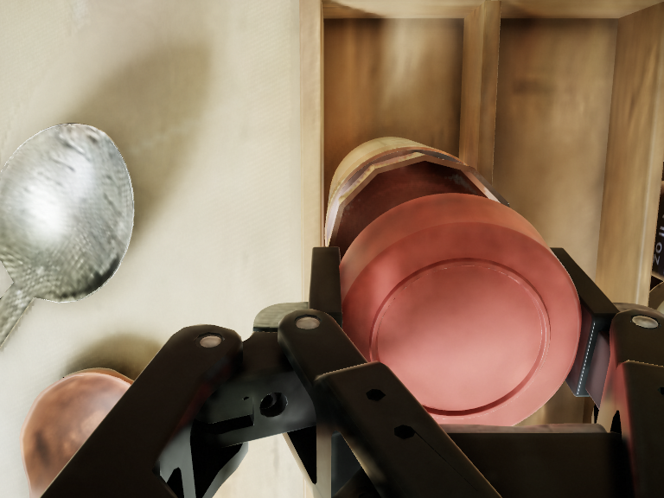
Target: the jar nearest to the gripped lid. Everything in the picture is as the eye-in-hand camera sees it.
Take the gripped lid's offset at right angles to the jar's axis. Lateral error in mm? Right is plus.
4 mm
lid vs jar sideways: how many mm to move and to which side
4 mm, left
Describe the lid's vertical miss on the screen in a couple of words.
Too far down
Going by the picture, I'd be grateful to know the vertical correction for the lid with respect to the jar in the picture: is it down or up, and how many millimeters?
Up, 11 mm
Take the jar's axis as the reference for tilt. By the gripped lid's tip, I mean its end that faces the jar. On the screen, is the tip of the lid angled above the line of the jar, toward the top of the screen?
Yes
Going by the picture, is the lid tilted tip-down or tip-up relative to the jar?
tip-up
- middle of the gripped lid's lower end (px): [444, 301]
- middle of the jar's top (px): [423, 251]
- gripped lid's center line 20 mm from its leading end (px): [460, 341]
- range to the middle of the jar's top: 16.3 cm
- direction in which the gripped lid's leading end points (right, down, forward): [-0.01, -0.36, 0.93]
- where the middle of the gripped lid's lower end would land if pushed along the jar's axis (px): [438, 292]
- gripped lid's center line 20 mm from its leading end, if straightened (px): [459, 327]
